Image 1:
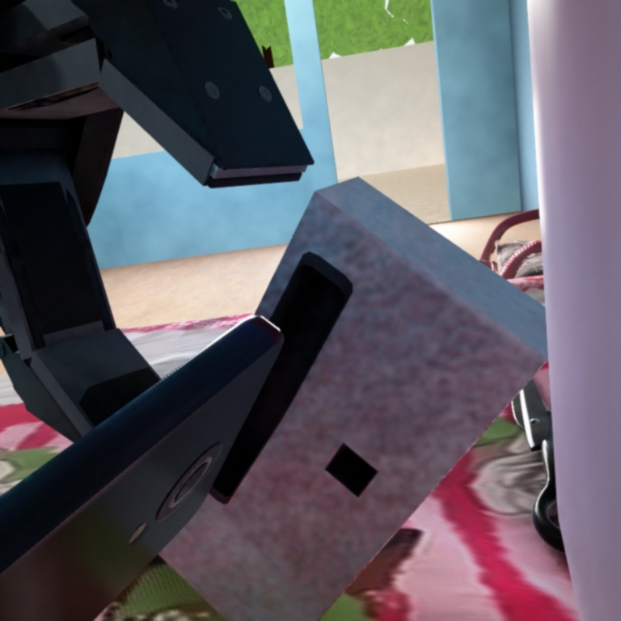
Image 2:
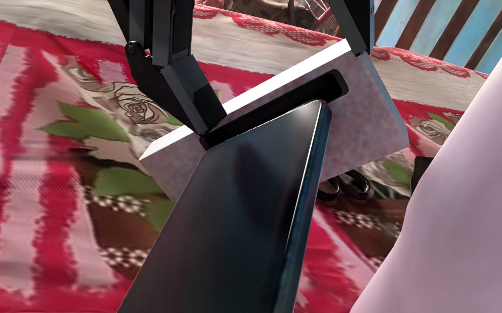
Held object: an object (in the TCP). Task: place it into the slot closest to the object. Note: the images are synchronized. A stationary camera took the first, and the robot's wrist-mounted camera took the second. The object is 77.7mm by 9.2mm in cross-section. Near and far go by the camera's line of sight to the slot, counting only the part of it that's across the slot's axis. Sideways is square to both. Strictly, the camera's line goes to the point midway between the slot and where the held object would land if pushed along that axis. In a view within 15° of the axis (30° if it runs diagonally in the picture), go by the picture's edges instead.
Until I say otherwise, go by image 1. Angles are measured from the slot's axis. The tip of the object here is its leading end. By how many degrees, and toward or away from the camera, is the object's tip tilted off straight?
3 degrees, toward the camera.
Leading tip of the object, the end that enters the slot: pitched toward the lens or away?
Toward the lens
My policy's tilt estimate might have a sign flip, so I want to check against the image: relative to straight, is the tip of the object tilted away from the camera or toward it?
The tip is tilted toward the camera.
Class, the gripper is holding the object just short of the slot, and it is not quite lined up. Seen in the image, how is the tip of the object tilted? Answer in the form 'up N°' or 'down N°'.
up 4°
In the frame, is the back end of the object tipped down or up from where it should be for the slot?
down
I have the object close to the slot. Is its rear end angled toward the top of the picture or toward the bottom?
Bottom
